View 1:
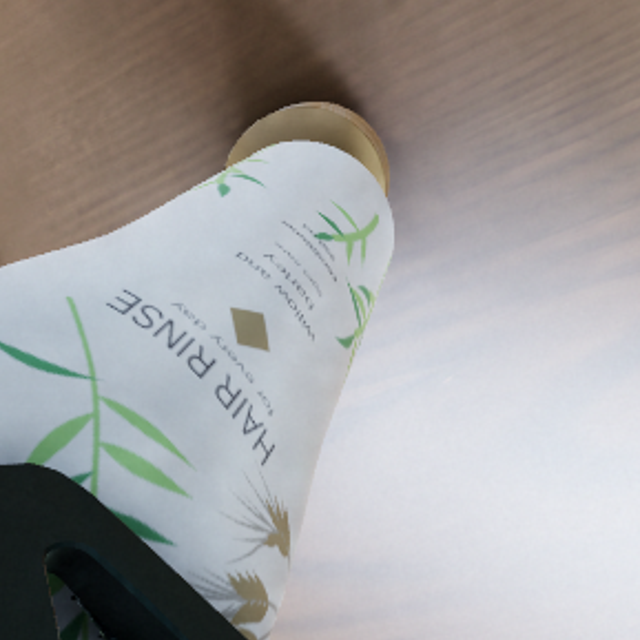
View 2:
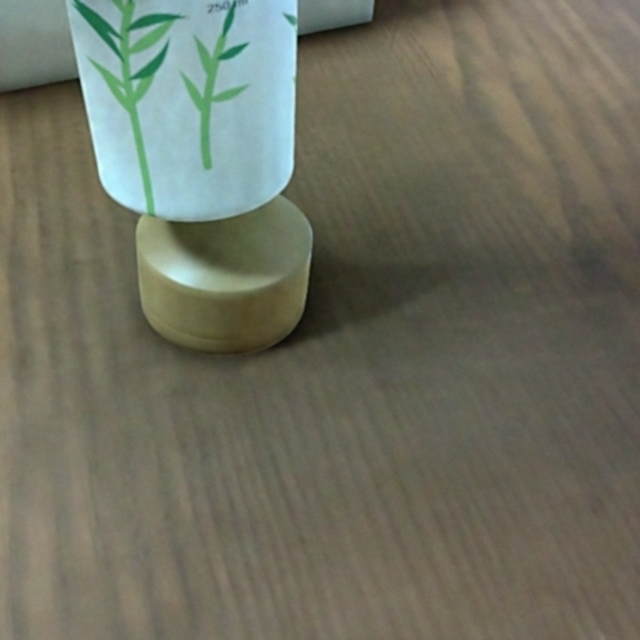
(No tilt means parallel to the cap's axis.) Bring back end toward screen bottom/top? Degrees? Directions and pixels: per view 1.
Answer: Toward screen top, 5°
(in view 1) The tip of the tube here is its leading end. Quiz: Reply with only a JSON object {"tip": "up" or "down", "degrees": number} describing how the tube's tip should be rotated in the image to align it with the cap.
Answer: {"tip": "down", "degrees": 5}
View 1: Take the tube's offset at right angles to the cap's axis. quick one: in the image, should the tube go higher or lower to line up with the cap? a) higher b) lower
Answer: a
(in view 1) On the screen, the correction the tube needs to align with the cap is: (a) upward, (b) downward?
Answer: (a) upward
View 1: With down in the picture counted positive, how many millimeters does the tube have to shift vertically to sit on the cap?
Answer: -6.4 mm
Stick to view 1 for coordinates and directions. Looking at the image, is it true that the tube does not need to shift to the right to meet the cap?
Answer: Yes
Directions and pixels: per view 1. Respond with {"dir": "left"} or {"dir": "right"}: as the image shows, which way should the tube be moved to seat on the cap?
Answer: {"dir": "left"}
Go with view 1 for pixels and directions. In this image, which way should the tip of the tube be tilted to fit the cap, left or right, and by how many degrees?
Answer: Left, 4 degrees
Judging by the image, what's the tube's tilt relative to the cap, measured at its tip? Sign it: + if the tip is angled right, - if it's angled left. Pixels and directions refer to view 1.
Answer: 4°
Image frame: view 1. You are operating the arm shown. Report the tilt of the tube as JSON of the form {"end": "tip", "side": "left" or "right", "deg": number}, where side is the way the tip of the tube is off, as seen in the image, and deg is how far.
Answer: {"end": "tip", "side": "right", "deg": 4}
